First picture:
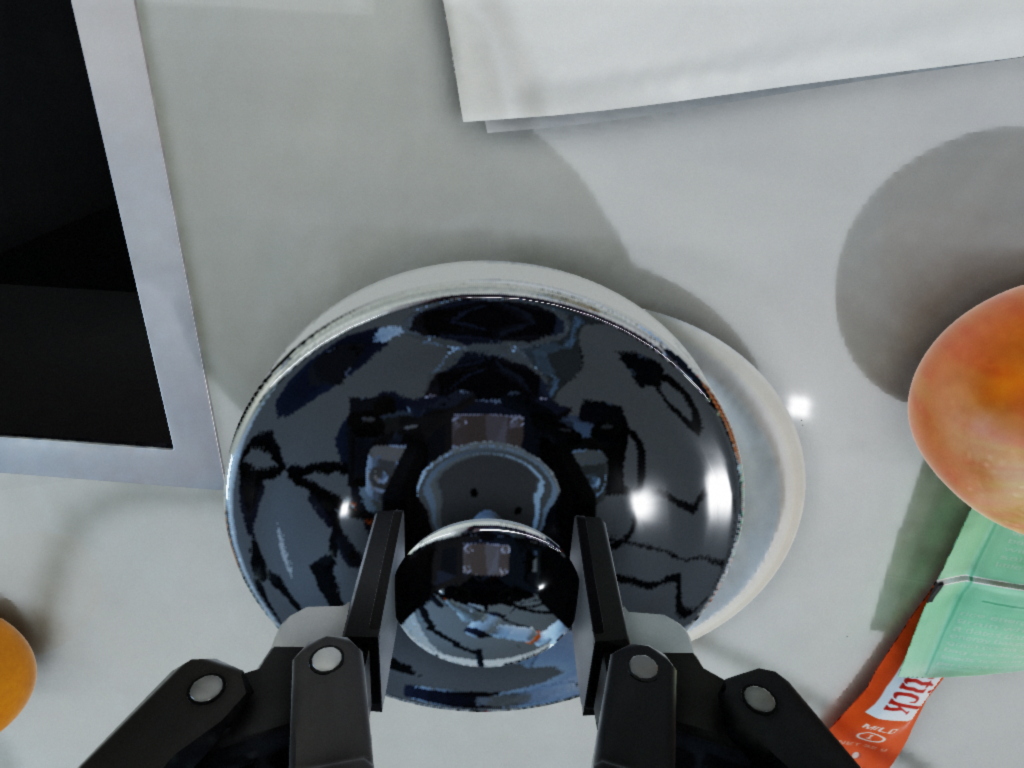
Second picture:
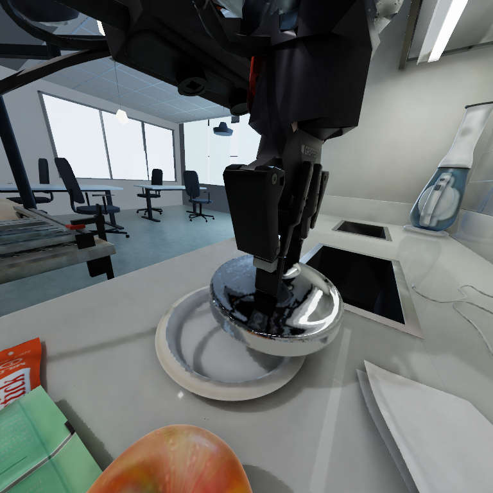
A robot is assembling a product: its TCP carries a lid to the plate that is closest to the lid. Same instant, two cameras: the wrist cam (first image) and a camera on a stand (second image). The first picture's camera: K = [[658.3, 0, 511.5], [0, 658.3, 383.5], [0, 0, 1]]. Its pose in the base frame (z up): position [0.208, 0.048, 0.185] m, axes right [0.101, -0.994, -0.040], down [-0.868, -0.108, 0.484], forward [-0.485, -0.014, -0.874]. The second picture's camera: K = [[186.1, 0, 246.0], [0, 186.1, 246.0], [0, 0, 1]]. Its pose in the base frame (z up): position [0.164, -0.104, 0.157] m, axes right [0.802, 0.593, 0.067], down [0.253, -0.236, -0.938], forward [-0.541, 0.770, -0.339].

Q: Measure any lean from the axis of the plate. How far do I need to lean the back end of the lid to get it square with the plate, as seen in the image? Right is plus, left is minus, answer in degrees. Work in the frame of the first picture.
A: -4°
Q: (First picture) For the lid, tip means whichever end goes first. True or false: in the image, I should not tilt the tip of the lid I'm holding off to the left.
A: True
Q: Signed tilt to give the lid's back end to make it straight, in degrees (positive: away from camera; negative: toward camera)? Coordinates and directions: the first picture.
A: +4°
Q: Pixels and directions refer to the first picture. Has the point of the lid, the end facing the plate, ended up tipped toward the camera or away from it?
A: Away from it
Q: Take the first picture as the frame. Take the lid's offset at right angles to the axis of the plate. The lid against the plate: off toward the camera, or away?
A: toward the camera
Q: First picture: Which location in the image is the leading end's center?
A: (487, 494)
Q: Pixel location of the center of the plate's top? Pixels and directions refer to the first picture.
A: (563, 519)
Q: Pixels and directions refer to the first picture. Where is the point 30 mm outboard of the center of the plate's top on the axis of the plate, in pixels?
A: (566, 588)
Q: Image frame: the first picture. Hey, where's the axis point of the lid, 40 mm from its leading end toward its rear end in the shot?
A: (486, 600)
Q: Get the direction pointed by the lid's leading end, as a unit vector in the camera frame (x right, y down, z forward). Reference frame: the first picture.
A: [-0.03, -0.42, 0.91]
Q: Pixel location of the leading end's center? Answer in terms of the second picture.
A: (272, 297)
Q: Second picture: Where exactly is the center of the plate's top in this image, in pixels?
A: (235, 318)
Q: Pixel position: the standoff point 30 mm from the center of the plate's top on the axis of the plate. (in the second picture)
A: (236, 294)
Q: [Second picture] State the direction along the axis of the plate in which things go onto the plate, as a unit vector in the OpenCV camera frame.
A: [-0.07, 0.94, 0.34]
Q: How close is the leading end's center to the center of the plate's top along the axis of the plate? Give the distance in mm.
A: 26.2 mm
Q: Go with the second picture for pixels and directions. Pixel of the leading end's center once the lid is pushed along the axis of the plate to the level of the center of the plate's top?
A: (269, 317)
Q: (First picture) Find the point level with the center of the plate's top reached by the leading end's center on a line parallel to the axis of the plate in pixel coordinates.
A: (493, 440)
